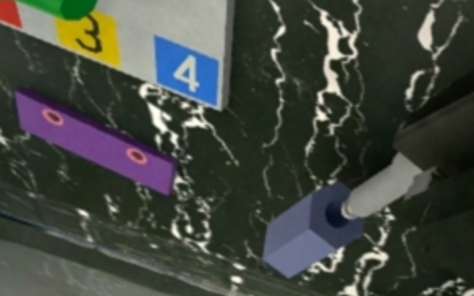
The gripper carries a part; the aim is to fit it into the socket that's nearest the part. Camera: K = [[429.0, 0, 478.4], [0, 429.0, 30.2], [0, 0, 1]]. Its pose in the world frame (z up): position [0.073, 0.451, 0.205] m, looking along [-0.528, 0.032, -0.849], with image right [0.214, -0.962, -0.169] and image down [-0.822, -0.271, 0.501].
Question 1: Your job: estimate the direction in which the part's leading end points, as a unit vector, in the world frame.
[-0.85, 0.53, -0.02]
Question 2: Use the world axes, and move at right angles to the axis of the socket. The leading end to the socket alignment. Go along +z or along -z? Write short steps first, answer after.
Move toward the bottom of the picture ≈ -1.6 mm, along [-0.47, -0.74, 0.48]
Move to the far side ≈ 6.8 mm, along [-0.26, -0.40, -0.88]
z: -1.6 × 0.48 + 6.8 × -0.88 = -6.8 mm
Answer: -z
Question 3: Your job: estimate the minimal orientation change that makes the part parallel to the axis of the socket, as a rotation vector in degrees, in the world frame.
[0, 1, 0]
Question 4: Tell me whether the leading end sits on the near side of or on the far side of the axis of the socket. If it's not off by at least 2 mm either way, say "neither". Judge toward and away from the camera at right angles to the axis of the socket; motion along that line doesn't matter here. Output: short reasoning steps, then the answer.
Leading end at [347, 211], socket at [338, 213]
Gap along the axis ≈ 17.9 mm
Pushed straight in, it lands at [330, 222]
Its miss has a component of 10.6 px to the near side
Scale that way ≈ 1.57 px/mm
Offset = 10.6 / 1.57 = 6.8 mm
Answer: Near side
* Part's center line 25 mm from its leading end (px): [373, 194]
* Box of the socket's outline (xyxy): [325, 199, 350, 228]
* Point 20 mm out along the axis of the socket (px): [357, 201]
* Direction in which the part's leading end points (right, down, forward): [-0.69, 0.54, 0.48]
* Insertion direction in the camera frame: [-0.70, 0.55, 0.46]
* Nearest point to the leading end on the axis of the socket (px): [355, 202]
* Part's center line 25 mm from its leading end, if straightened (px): [373, 194]
